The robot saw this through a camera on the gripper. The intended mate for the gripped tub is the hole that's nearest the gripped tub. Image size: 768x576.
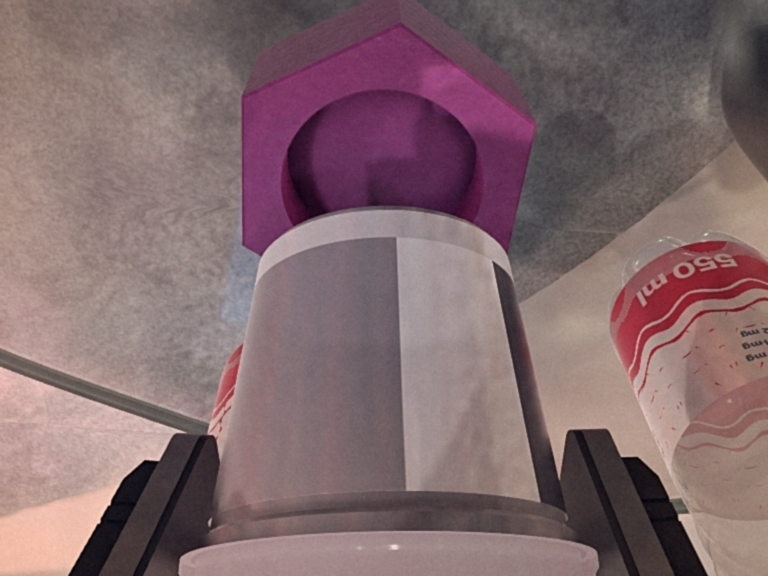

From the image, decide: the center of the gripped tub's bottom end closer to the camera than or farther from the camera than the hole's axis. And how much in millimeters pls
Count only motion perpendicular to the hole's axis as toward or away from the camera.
closer, 16 mm
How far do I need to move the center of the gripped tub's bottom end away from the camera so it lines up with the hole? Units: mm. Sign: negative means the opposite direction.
16
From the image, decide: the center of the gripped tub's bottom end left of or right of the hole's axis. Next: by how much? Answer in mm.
0 mm
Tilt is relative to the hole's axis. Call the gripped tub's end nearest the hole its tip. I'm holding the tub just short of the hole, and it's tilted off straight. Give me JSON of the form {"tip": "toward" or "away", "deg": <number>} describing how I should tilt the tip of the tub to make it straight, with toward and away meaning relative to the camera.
{"tip": "away", "deg": 29.1}
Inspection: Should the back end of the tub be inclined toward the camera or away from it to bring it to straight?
The back end should be inclined 29.1° toward the camera.
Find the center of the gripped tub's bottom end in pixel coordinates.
[384, 270]
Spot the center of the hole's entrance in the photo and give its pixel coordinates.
[382, 188]
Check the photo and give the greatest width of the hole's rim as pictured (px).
203 px
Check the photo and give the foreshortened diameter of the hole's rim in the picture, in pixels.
183 px
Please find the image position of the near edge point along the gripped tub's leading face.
[381, 203]
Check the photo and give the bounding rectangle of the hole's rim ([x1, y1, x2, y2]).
[280, 90, 483, 273]
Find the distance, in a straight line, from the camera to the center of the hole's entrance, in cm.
22.4 cm
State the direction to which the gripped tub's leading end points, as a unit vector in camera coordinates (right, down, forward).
[-0.01, -0.89, 0.45]
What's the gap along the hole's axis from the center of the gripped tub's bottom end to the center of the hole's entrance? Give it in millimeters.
71 mm
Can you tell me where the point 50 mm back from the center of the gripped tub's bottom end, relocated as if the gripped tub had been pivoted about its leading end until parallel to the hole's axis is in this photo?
[388, 446]
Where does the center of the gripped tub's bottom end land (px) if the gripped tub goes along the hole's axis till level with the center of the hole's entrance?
[381, 138]
